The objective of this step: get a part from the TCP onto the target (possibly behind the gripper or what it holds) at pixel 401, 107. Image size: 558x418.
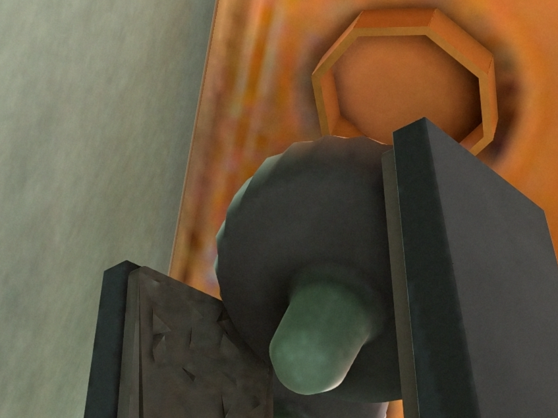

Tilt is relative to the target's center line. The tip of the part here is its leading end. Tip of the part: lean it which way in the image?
Left
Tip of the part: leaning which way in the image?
Right
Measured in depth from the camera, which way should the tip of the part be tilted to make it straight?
Toward the camera
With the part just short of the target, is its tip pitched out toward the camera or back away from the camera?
Back away from the camera
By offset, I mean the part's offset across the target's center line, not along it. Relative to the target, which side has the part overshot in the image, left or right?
Right
